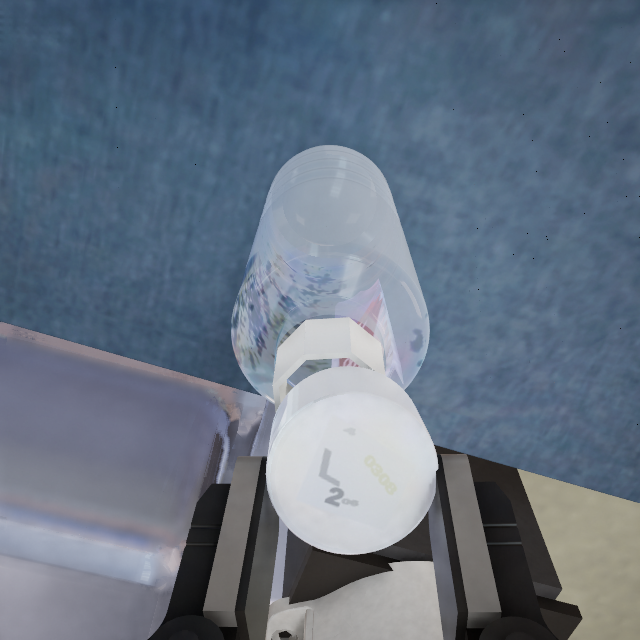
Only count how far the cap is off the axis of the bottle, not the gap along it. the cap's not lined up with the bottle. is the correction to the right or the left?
to the left
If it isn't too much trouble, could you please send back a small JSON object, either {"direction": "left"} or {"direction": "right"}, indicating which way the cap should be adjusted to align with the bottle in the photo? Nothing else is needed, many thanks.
{"direction": "left"}
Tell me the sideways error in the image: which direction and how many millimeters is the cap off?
Right, 3.2 mm
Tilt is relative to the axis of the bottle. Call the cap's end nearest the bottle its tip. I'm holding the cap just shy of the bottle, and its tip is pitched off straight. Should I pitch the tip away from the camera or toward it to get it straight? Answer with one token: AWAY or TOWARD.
TOWARD
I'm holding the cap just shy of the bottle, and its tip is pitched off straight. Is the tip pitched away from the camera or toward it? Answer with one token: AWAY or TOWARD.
AWAY
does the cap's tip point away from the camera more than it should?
yes
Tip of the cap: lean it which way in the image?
Right
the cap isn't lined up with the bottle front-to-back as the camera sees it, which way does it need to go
forward, toward the camera
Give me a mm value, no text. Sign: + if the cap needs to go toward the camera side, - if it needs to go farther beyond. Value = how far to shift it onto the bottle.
3.6
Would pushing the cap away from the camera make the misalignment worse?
Yes
